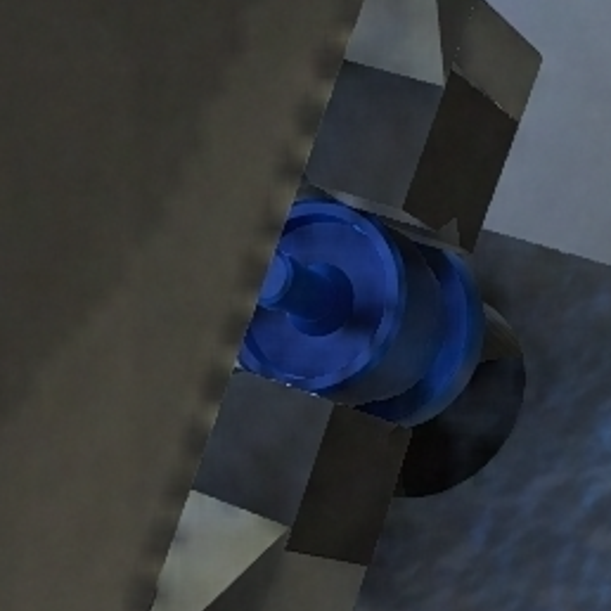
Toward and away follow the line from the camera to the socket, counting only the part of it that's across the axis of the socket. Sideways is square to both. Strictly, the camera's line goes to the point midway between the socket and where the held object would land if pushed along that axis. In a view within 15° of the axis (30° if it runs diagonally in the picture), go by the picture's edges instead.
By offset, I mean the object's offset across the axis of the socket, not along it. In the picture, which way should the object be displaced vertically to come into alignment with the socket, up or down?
Down
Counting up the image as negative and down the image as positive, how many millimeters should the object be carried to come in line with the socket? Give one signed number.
+1.9 mm
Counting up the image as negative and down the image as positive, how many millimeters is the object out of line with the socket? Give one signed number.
-1.9 mm
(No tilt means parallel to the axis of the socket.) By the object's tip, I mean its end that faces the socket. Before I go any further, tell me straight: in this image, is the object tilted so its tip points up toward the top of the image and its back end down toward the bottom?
Yes
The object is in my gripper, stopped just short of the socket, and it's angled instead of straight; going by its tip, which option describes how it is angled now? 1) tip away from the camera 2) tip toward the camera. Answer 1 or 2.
1
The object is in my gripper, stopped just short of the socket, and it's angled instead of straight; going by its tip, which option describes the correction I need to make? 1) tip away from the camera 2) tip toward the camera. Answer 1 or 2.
2
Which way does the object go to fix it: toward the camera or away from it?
Toward the camera, 3.5 mm.
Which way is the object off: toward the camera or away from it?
Away from the camera, 3.5 mm.
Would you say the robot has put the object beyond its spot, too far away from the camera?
Yes
